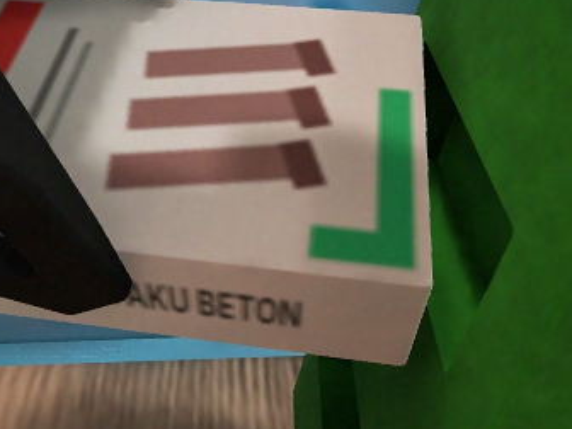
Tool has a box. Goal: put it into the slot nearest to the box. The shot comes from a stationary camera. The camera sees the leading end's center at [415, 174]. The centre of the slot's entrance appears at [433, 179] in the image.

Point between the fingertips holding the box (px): [144, 155]
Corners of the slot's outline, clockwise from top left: [424, 39], [514, 230], [445, 375], [386, 150]
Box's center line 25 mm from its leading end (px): [282, 161]
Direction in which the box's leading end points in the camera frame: [0.99, 0.10, -0.13]
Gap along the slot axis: 3.7 mm
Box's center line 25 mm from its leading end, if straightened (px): [284, 151]
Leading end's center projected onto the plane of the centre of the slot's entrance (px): [434, 178]
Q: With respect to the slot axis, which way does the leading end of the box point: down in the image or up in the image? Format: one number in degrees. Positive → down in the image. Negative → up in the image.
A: -4.7
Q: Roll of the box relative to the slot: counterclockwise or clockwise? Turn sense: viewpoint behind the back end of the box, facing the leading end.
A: Clockwise
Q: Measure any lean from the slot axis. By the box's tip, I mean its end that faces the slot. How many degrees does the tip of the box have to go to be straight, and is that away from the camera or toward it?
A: 8.9°, away from the camera
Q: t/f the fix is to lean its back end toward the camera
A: true
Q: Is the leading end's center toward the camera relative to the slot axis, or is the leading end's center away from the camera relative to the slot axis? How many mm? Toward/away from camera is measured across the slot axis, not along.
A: 0.3 mm toward
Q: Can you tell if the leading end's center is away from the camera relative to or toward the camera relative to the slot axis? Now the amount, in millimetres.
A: 0.3 mm toward
